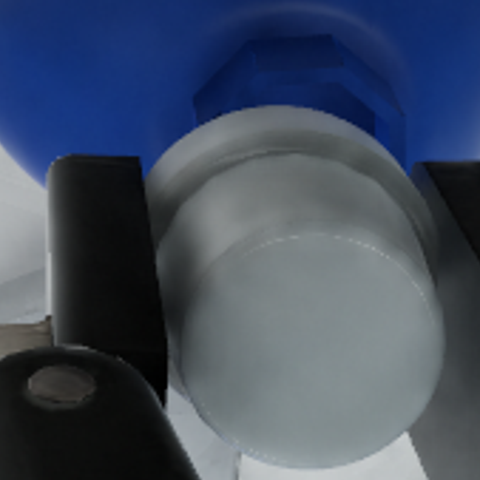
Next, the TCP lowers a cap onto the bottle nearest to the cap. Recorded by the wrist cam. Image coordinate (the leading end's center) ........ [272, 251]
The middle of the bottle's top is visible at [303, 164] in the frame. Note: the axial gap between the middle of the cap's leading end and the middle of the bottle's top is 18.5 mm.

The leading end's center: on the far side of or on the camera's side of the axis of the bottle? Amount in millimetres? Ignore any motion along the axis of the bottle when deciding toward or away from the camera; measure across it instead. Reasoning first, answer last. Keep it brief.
Leading end at [272, 251], bottle at [303, 164]
Gap along the axis ≈ 18.5 mm
Pushed straight on, it lands at [245, 159]
Its miss has a component of 22.2 px towards the camera
Scale that way ≈ 9.97 px/mm
Offset = 22.2 / 9.97 = 2.2 mm
So: camera's side, 2.2 mm
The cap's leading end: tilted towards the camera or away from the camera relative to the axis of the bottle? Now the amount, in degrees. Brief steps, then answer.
If it were straight, the cap would be seen about 28° from end-on
It's seen about 19° from end-on
Its tail end leans 28 - 19 = 9° towards the camera, so its leading end points away from the camera
So: away, 9 degrees
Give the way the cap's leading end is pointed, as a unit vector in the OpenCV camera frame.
[0.03, -0.23, 0.97]
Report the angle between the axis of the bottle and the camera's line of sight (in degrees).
26 degrees
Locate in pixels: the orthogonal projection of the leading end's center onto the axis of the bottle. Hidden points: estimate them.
[336, 256]
